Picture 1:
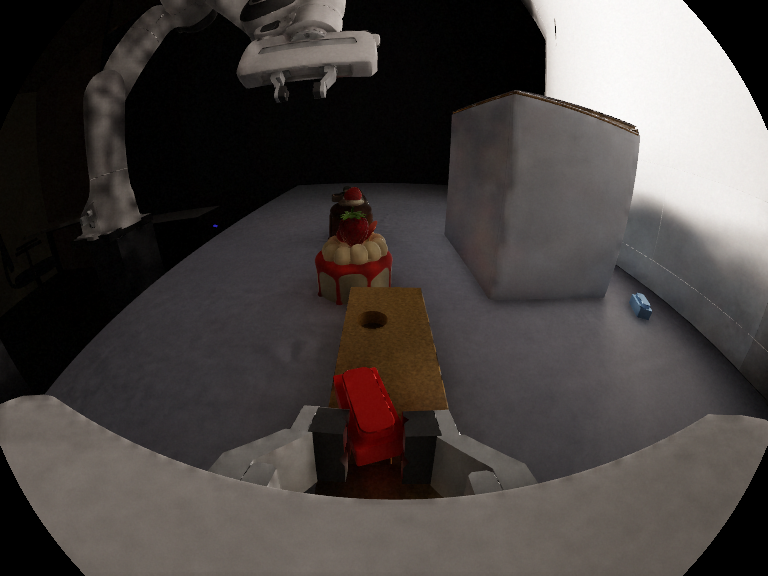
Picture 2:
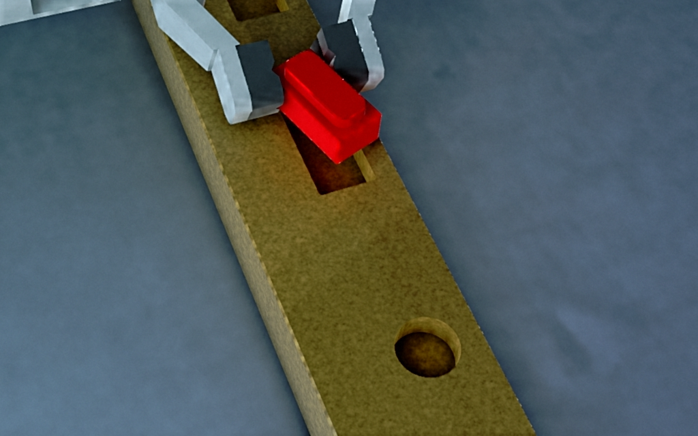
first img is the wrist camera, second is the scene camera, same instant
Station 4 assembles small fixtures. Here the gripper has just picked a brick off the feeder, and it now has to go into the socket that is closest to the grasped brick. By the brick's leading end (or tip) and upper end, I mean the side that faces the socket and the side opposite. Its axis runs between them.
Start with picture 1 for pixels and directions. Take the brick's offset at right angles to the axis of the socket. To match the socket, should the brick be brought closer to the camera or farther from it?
Farther

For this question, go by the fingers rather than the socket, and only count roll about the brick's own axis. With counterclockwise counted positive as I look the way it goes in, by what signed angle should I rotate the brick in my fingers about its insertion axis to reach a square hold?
-20°

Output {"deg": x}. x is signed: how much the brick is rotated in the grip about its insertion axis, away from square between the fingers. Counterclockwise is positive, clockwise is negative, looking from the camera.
{"deg": 20}

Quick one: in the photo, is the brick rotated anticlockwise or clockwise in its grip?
It's rotated anticlockwise in its grip.

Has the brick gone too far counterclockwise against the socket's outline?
Yes

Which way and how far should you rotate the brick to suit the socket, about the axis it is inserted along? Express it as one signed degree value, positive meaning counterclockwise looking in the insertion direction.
-19°

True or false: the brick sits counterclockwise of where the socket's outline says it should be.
True.
